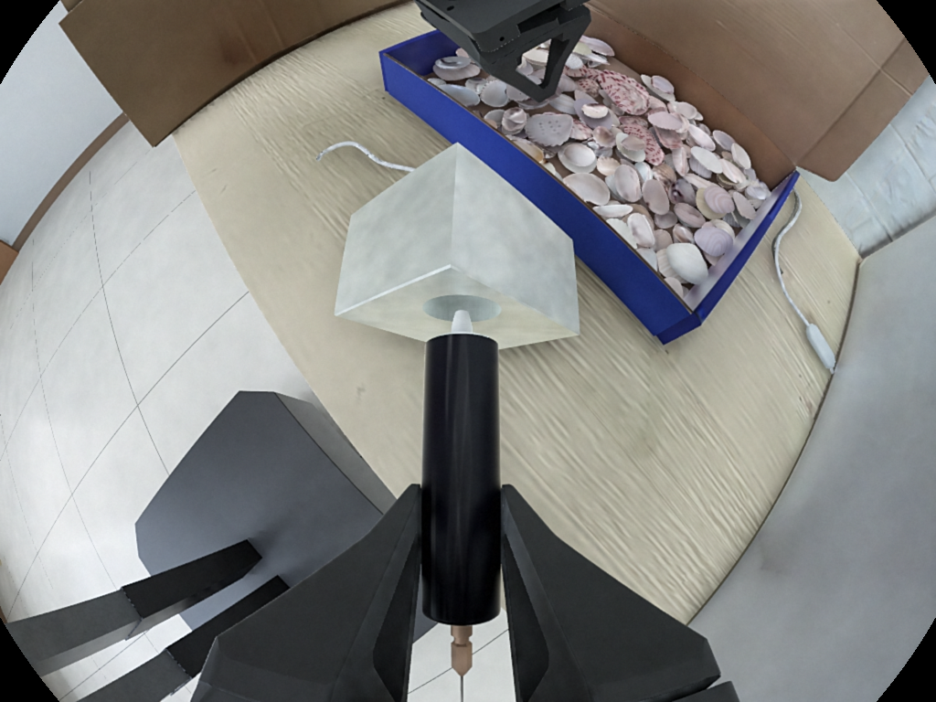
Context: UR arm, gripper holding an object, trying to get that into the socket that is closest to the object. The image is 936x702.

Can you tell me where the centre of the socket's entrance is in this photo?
(461, 309)
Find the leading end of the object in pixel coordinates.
(461, 312)
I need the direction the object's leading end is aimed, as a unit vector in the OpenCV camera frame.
[0.00, -0.95, 0.32]
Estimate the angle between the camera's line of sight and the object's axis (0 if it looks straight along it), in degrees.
66
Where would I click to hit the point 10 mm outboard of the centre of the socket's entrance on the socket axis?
(460, 338)
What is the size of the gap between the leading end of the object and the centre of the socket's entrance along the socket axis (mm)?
1
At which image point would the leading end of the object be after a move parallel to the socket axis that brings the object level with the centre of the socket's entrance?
(462, 309)
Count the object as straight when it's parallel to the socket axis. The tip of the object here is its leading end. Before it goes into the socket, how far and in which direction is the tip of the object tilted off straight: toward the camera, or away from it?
5° away from the camera
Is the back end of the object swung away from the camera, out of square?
No
